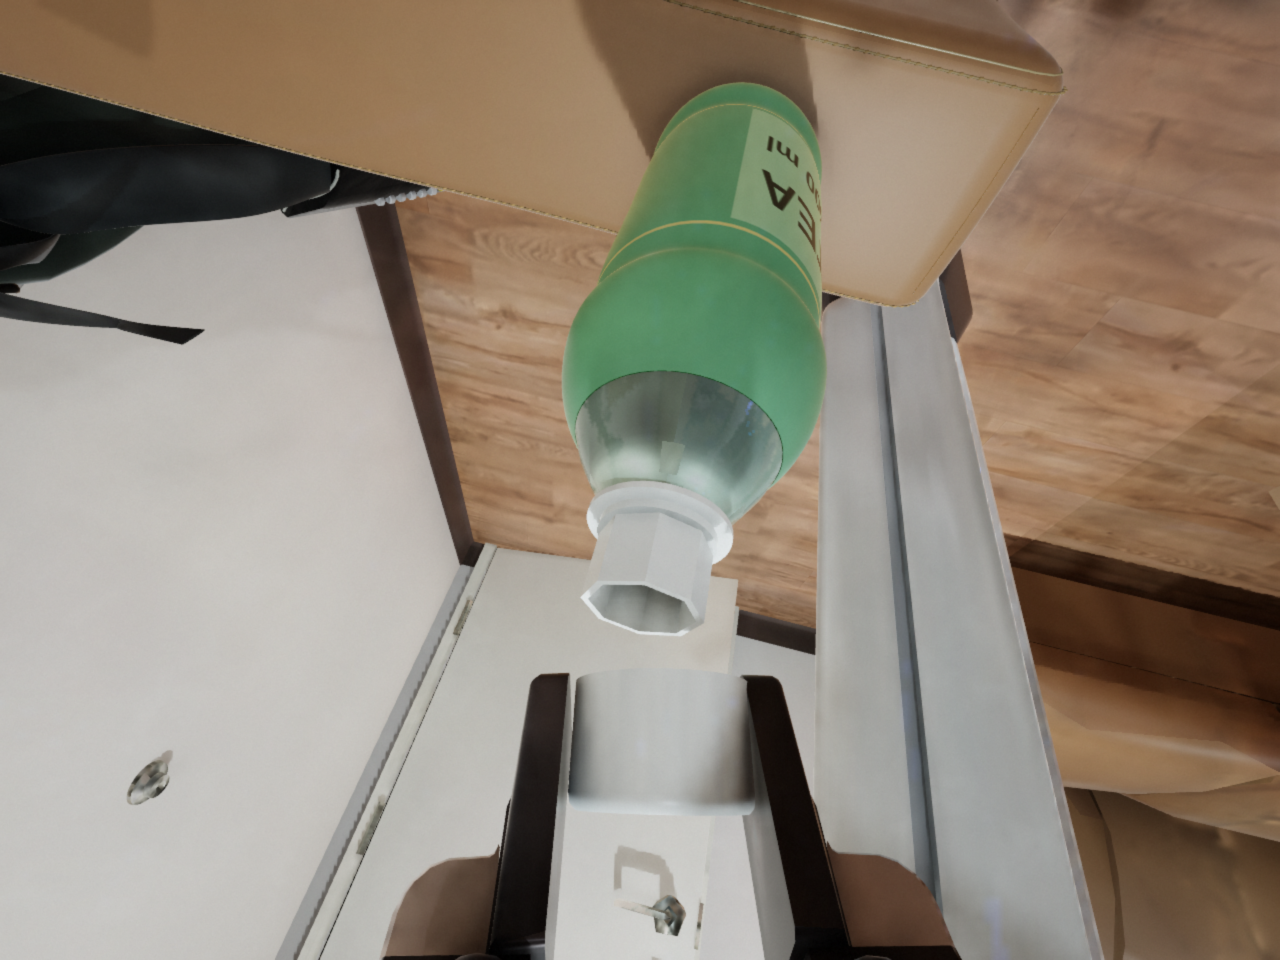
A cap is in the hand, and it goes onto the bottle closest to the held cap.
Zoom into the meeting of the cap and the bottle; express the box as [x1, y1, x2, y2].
[520, 520, 890, 890]
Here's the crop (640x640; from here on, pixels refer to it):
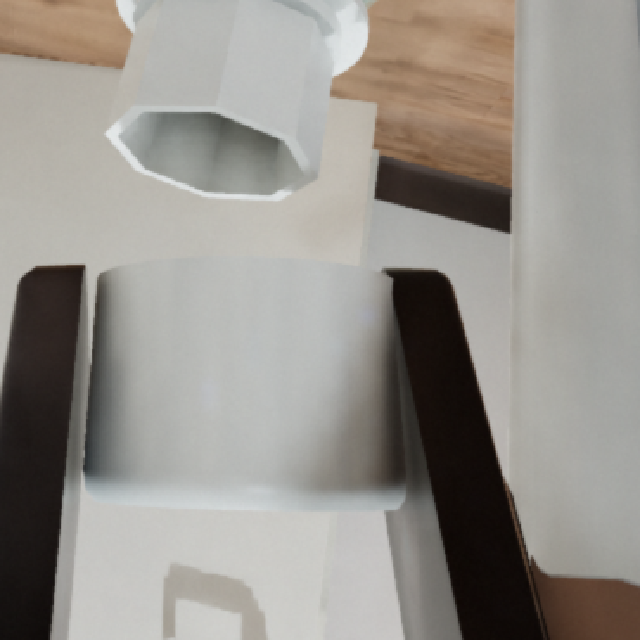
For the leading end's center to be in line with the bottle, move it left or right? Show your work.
Leading end at (245, 284), bottle at (210, 157)
Gap along the axis ≈ 14.2 mm
Pushed straight on, it lands at (269, 156)
Its miss has a component of 57.6 px right
Scale that way ≈ 8.97 px/mm
Offset = 57.6 / 8.97 = 6.4 mm
Answer: Left
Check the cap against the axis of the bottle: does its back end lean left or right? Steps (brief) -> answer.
Leading end at (245, 284)
10 mm back along its center line: (245, 394)
If it were straight, that would be at (226, 389)
The difference has a component of 20.7 px right
At about 10.56 px/mm, that's 20.7 / 10.56 = 2.0 mm
Its back end leans asin(2.0 / 10) = 12° that way, so its leading end points left
Answer: Right
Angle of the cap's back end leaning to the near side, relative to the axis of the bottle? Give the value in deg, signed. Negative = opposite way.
-8
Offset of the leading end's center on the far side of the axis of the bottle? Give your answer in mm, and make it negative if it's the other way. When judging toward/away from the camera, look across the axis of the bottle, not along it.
-3.6
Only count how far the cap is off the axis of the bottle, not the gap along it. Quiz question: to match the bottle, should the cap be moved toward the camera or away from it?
Away from it
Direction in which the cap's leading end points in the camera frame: [0.02, -0.87, 0.49]
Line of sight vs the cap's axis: 81°
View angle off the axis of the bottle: 66°
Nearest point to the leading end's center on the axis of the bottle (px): (182, 280)
